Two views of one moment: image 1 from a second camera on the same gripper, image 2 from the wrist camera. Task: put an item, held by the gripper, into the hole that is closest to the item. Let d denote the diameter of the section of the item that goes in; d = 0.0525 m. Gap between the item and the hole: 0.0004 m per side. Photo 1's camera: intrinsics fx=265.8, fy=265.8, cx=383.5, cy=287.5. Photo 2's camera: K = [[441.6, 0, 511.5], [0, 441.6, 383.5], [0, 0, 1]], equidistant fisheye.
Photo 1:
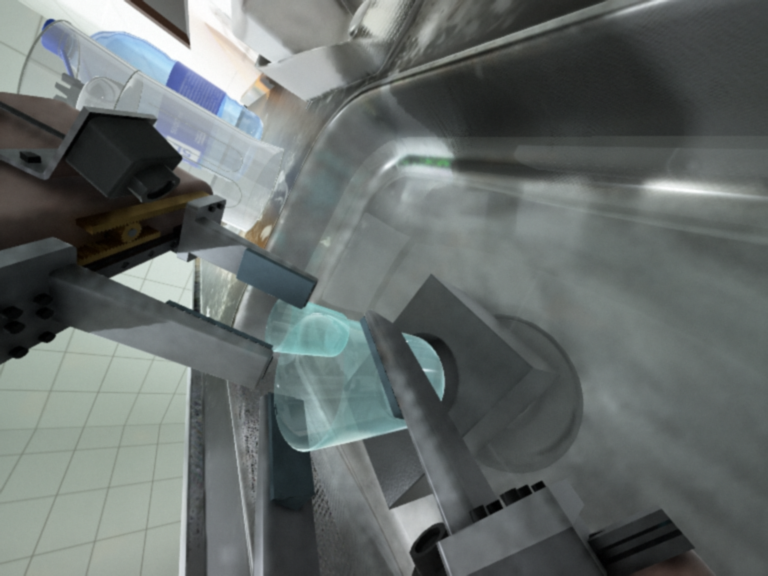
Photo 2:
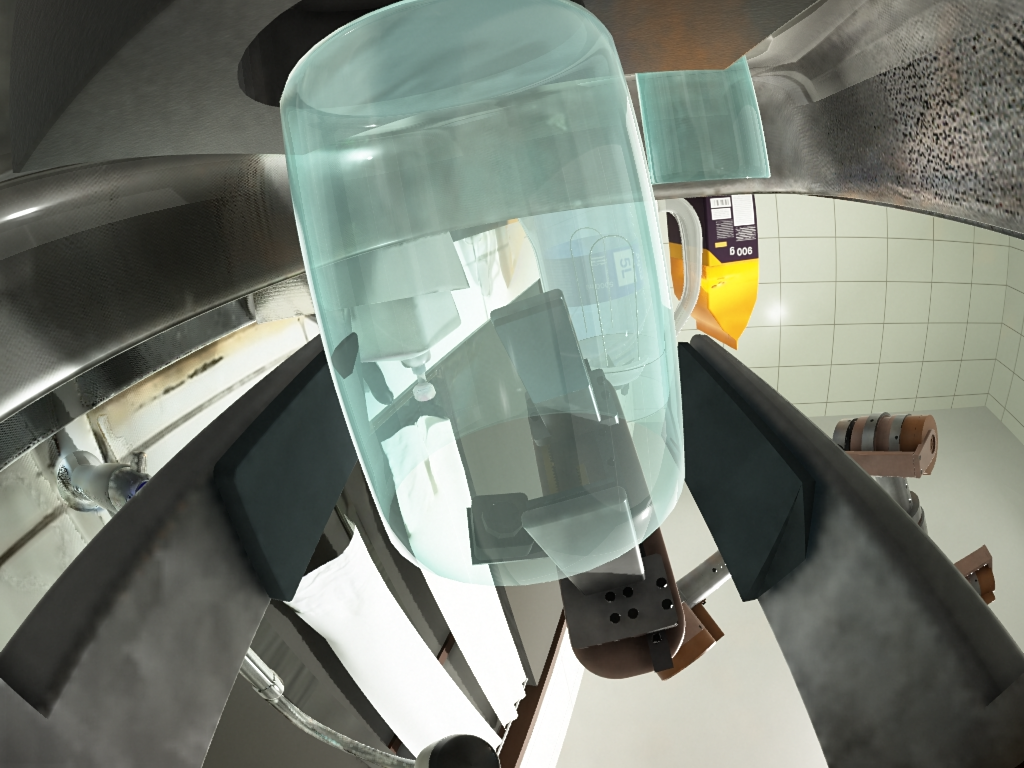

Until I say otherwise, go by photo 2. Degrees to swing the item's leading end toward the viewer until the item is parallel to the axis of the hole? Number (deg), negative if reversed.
3
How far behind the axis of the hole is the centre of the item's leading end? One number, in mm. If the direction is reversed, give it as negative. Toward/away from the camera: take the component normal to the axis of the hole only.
0.5
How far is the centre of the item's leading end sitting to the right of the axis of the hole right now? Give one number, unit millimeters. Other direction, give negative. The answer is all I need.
4.4
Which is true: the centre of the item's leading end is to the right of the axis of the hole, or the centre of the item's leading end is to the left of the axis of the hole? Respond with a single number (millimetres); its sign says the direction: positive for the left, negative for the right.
-4.4
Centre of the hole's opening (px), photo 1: [419, 376]
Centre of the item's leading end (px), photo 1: [409, 378]
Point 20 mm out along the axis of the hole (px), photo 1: [396, 373]
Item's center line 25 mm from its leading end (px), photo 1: [380, 378]
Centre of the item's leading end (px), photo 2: [444, 66]
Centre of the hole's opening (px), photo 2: [412, 50]
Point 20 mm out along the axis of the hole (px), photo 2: [435, 165]
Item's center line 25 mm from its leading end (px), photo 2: [475, 214]
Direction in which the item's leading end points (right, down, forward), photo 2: [-0.19, -0.92, -0.34]
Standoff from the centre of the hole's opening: 3.9 mm
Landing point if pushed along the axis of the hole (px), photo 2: [440, 45]
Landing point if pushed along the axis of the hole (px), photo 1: [413, 379]
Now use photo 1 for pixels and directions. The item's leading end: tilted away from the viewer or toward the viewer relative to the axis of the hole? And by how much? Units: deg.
1° away
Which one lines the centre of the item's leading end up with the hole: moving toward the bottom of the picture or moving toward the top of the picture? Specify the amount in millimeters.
1.9 mm up
